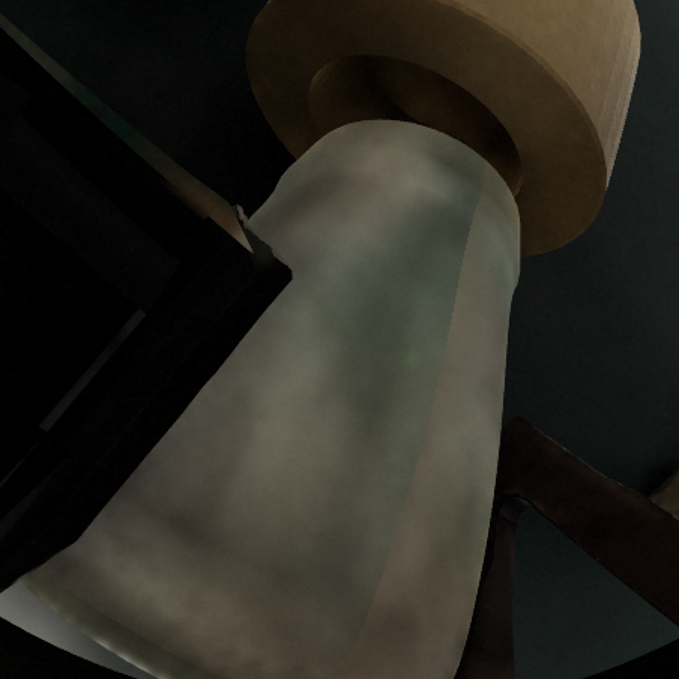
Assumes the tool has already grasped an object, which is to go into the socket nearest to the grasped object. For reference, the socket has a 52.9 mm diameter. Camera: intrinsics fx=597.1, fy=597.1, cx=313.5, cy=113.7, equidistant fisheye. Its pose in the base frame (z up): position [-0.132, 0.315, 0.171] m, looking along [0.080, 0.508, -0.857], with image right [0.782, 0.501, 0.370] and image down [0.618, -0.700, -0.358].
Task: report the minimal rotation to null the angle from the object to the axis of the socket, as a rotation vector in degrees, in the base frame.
[15, 0, 1]
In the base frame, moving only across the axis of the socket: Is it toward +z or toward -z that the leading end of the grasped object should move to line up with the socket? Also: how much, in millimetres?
8 mm -z
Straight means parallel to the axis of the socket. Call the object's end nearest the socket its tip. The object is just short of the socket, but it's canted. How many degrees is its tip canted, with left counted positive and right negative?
+3.4°
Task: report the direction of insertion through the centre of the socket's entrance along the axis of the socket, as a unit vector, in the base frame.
[0.00, 1.00, 0.00]
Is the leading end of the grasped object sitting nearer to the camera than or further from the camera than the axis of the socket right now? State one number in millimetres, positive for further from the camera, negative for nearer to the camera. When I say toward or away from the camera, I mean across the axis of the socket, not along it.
-7
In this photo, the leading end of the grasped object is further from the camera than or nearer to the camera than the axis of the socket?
nearer
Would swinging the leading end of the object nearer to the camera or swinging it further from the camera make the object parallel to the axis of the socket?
nearer
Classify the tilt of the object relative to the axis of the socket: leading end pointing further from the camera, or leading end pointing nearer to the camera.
further
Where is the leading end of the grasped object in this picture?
(406, 213)
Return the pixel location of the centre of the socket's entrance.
(410, 145)
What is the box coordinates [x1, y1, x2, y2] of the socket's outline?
[308, 54, 522, 217]
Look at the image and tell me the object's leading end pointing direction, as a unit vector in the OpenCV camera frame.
[0.40, -0.57, 0.72]
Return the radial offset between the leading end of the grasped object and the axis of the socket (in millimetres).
9
